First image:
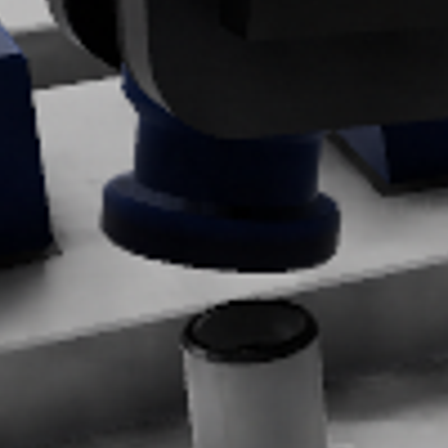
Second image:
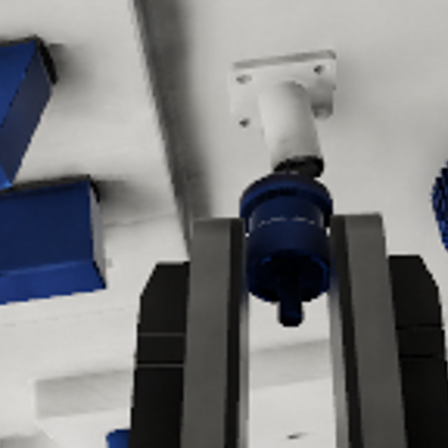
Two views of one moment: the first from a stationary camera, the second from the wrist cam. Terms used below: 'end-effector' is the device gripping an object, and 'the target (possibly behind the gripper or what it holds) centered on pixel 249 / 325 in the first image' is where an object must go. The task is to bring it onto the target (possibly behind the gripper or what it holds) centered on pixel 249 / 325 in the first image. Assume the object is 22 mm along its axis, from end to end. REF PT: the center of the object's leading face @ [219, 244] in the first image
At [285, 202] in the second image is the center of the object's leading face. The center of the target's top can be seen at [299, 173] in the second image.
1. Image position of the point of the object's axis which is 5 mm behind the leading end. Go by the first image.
[227, 166]
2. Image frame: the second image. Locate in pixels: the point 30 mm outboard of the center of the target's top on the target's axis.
[335, 354]
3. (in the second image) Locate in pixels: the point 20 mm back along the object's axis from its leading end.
[290, 310]
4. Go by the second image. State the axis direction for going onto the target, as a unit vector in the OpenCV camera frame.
[-0.15, -0.89, 0.43]
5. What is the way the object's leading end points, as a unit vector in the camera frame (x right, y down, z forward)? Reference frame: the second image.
[-0.01, -0.78, 0.62]
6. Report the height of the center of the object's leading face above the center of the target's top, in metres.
0.0045 m
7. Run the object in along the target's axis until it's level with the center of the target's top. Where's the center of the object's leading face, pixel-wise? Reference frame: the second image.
[280, 177]
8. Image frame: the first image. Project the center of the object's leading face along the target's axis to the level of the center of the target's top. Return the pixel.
[226, 308]
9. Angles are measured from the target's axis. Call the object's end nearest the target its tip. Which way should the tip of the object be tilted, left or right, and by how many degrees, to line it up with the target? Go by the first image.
Right, 10.8 degrees
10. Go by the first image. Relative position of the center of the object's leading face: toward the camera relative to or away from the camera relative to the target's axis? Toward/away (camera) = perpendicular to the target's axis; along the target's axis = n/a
away
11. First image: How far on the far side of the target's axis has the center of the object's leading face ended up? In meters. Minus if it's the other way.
0.0027
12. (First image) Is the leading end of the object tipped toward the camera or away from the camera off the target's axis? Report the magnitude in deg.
toward, 10.7°
